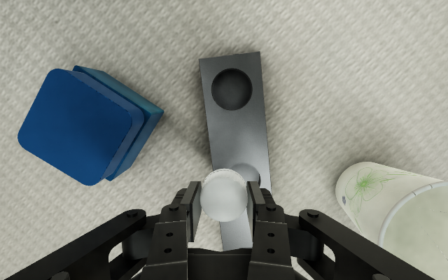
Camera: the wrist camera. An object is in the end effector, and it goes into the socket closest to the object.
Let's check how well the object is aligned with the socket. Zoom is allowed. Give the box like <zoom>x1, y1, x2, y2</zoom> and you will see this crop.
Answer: <zoom>160, 120, 280, 240</zoom>
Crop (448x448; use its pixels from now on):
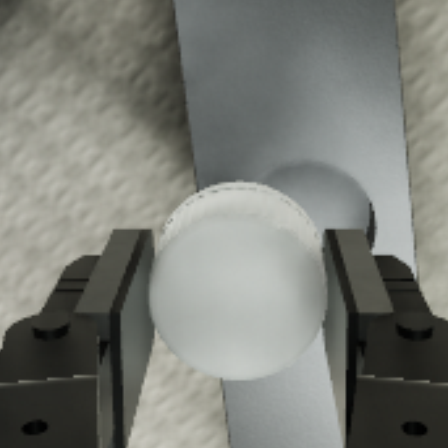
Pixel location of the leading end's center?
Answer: (239, 261)
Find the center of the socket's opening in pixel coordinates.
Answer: (304, 229)
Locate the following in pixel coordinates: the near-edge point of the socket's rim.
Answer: (300, 160)
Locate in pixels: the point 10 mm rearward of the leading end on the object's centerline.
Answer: (238, 281)
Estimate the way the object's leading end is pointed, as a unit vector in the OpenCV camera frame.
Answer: [0.02, -0.16, 0.99]
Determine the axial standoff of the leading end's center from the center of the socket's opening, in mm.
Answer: 31.1
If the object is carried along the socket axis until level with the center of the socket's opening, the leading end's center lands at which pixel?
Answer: (241, 208)
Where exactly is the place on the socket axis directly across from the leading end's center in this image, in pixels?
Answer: (313, 285)
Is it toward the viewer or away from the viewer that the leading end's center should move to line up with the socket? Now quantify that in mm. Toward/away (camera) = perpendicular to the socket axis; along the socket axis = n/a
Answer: 5.8 mm away
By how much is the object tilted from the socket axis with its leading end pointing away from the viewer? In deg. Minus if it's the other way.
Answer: 1
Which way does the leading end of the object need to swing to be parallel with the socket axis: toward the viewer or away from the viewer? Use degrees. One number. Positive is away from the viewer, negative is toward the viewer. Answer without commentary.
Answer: -1
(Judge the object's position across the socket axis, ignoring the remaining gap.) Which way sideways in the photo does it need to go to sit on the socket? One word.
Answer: right
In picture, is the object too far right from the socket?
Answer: No
